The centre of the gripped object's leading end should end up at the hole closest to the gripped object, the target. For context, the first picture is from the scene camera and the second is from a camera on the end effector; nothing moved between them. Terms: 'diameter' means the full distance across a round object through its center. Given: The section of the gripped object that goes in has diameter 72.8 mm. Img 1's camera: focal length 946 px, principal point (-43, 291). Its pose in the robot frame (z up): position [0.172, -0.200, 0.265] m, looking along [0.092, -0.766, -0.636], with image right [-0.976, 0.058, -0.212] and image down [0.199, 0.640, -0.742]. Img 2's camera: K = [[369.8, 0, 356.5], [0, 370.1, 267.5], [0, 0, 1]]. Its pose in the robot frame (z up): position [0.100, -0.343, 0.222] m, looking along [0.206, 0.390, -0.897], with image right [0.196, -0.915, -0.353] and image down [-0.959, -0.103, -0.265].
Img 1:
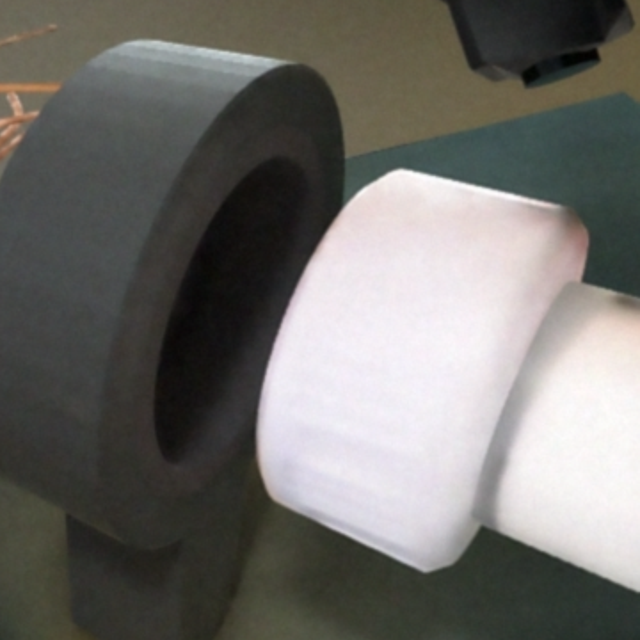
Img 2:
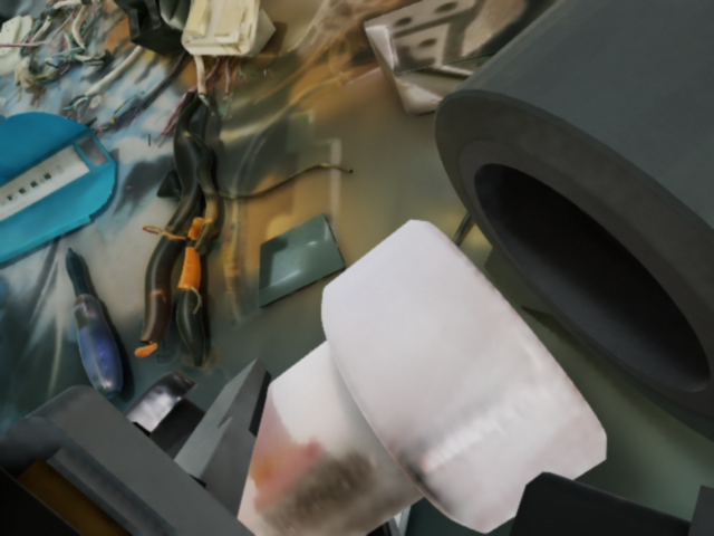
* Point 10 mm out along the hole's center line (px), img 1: (282, 332)
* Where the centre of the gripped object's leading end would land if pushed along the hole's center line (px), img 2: (568, 270)
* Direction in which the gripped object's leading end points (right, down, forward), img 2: [0.78, -0.61, -0.13]
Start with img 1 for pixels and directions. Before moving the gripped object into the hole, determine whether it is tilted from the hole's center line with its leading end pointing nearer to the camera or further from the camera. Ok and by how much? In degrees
1° further
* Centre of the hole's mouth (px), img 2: (565, 272)
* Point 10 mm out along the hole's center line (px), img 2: (534, 295)
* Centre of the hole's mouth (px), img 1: (240, 318)
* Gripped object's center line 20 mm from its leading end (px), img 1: (433, 371)
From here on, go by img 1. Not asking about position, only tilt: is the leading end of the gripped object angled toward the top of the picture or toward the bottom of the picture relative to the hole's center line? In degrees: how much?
1° up
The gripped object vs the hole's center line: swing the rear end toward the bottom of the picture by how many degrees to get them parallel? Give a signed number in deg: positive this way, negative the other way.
-1
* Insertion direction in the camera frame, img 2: [0.77, -0.63, -0.12]
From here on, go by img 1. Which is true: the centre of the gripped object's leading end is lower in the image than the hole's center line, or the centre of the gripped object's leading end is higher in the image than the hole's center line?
Higher
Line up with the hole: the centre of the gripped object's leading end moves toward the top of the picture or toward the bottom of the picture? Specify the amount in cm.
0.25 cm down
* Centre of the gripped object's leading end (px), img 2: (502, 319)
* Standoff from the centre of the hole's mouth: 2.11 cm
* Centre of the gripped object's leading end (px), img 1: (334, 336)
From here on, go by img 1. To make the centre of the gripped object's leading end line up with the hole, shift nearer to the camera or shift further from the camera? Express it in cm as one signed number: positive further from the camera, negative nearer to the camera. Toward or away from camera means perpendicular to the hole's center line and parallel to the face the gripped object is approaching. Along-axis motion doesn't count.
0.22
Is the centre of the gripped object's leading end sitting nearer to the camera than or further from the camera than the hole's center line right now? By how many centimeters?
0.22 cm nearer
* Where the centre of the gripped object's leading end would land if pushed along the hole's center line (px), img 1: (240, 306)
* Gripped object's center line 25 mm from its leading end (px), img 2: (427, 373)
